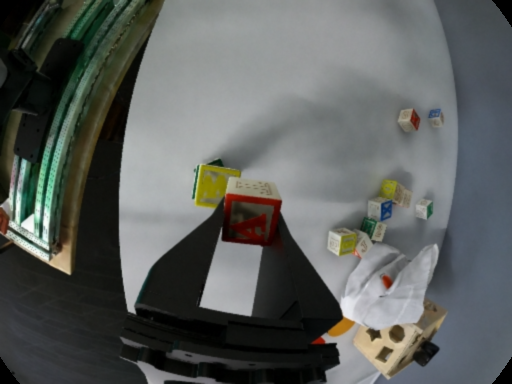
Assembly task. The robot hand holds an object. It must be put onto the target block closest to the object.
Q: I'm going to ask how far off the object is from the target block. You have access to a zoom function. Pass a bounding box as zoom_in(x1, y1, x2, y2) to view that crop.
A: zoom_in(190, 120, 330, 260)
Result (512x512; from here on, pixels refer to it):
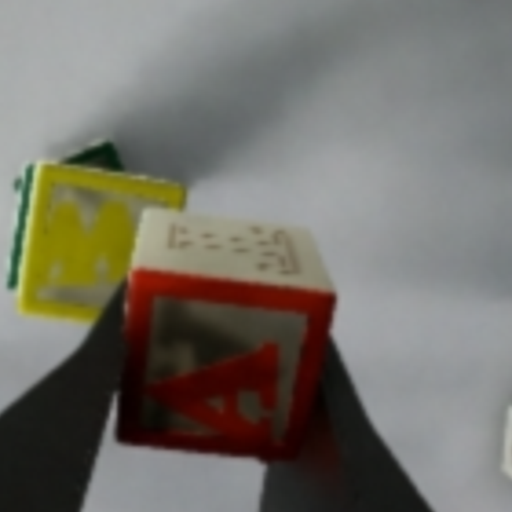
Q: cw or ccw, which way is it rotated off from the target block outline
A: ccw
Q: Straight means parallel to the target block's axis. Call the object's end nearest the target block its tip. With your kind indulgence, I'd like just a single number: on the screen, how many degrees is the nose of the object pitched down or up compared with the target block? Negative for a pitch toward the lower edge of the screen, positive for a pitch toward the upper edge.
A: +12°
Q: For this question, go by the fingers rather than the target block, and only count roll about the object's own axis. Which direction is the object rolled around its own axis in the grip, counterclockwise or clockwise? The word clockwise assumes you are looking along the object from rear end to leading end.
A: counterclockwise
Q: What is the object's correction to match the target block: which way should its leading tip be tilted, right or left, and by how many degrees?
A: Left, 13 degrees
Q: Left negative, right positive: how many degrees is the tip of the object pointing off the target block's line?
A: 13°
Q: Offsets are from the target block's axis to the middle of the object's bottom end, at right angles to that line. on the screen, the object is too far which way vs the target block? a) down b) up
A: a
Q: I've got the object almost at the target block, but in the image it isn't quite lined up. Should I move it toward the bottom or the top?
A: top
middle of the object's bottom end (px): [217, 293]
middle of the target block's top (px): [102, 249]
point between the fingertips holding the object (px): [225, 319]
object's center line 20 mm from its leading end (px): [220, 342]
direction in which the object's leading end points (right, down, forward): [-0.05, -0.36, 0.93]
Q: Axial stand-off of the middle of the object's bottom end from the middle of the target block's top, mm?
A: Hard to tell from nearly end-on: roughly 11 to 27 mm. A side view would settle it.
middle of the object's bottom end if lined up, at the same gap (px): [110, 259]
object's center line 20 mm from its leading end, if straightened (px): [248, 316]
